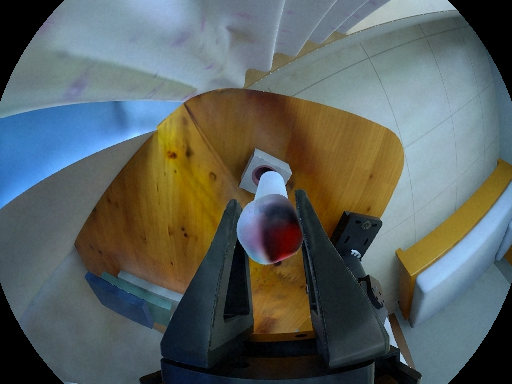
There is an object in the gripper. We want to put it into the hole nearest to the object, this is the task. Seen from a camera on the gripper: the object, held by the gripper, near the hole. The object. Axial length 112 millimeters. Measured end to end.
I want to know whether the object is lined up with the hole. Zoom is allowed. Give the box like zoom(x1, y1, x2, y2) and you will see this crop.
zoom(210, 140, 340, 270)
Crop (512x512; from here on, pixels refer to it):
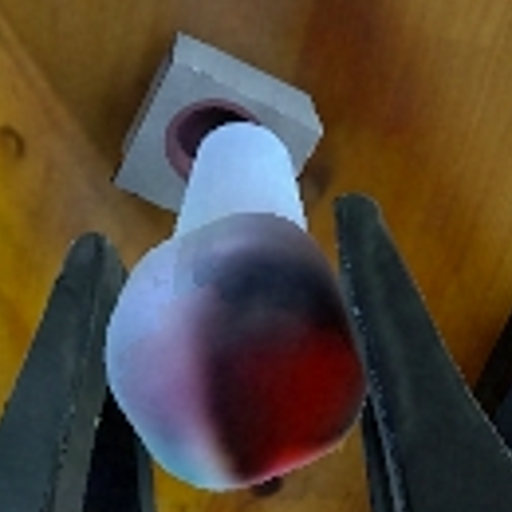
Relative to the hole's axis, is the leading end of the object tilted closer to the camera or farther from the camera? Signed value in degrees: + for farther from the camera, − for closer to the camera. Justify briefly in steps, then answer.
If it were straight, the object would be seen about 24° from end-on
It's seen about 14° from end-on
Its back end leans 24 - 14 = 10° closer to the camera, so its leading end points farther from the camera
=> 10
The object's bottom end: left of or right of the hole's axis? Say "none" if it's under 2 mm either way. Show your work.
Leading end at (243,168), hole at (216,146)
Gap along the axis ≈ 33.9 mm
Pushed straight in, it lands at (239,122)
Its miss has a component of 24.3 px right
Scale that way ≈ 3.38 px/mm
Offset = 24.3 / 3.38 = 7.2 mm
=> Right
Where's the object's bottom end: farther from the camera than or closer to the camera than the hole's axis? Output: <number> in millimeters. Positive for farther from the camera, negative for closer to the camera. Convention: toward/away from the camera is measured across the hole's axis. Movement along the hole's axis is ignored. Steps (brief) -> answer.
Leading end at (243,168), hole at (216,146)
Gap along the axis ≈ 33.9 mm
Pushed straight in, it lands at (239,122)
Its miss has a component of 22.7 px closer to the camera
Scale that way ≈ 3.16 px/mm
Offset = 22.7 / 3.16 = 7.2 mm
=> -7.2
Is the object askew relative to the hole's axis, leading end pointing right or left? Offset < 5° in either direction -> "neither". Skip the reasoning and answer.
neither
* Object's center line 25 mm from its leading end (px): (244,195)
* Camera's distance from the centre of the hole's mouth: 22.0 cm
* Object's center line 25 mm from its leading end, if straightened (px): (247,213)
